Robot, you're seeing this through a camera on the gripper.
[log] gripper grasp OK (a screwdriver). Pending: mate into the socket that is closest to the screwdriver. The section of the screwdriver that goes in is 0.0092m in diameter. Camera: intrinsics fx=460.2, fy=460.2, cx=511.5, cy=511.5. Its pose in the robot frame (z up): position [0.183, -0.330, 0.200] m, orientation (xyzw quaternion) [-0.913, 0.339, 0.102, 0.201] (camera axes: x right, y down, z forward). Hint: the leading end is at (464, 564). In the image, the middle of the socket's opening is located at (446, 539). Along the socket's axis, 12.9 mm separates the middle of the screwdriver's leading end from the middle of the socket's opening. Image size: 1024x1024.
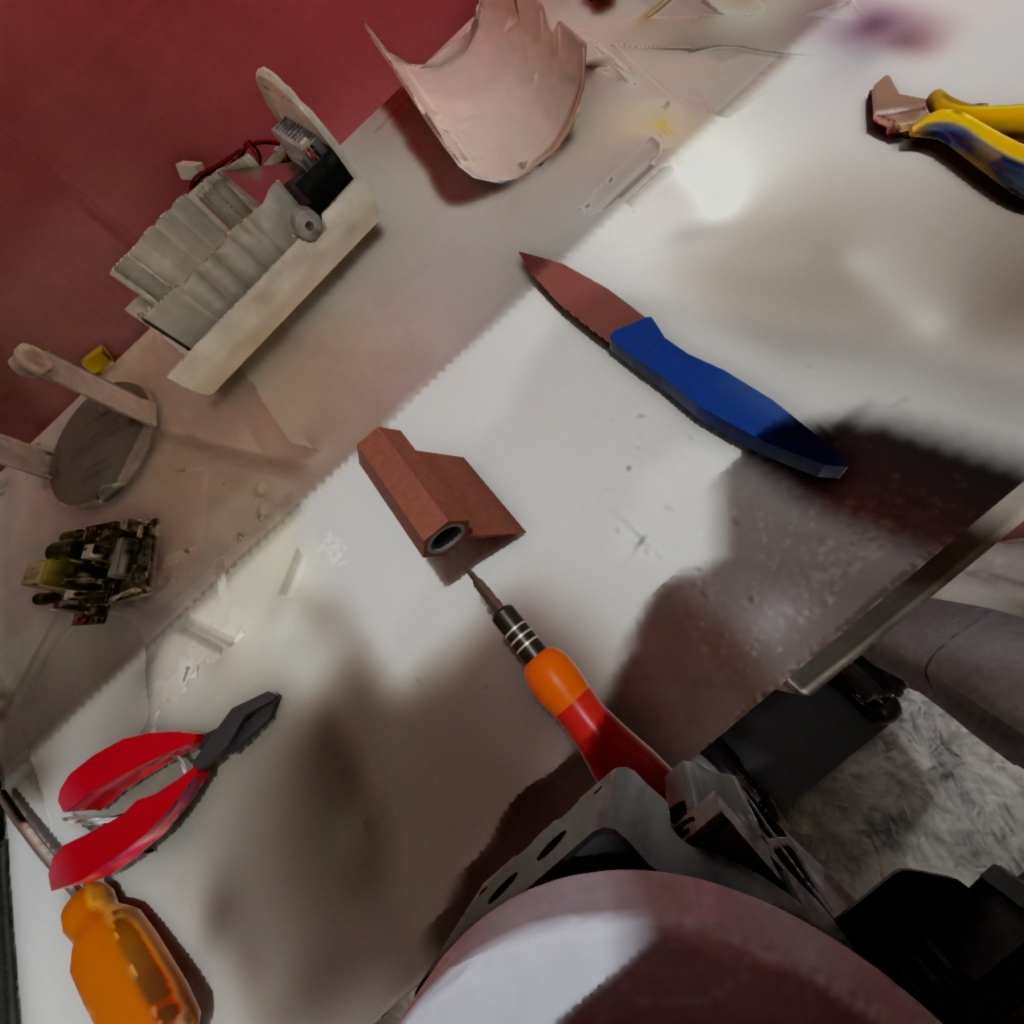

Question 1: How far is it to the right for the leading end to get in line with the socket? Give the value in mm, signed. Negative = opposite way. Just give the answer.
0.3
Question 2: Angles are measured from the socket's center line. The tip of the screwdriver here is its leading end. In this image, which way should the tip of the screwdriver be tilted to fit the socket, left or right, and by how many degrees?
Right, 2.3 degrees
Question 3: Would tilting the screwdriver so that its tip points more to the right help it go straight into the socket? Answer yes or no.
yes
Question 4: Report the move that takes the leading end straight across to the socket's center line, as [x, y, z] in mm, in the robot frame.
[0.4, 0.0, 0.3]
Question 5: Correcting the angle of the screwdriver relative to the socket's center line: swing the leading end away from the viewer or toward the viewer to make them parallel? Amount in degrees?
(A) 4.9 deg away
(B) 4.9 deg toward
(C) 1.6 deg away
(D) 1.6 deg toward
A
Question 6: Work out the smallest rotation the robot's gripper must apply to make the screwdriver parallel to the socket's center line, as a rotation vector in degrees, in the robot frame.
[-5, 0, -1]
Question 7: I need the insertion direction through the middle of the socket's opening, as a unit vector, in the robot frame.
[0.00, 1.00, 0.00]
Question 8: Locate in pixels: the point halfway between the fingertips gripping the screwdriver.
(669, 813)
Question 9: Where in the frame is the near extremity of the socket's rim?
(441, 532)
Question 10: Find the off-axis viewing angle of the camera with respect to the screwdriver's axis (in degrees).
70.6 deg
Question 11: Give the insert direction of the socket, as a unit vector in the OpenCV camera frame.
[-0.58, -0.69, 0.44]
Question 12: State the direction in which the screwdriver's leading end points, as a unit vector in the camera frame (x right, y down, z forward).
[-0.62, -0.70, 0.35]
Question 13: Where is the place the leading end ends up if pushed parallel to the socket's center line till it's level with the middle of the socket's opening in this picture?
(446, 539)
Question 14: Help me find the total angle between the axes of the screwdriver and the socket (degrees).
5.4 deg
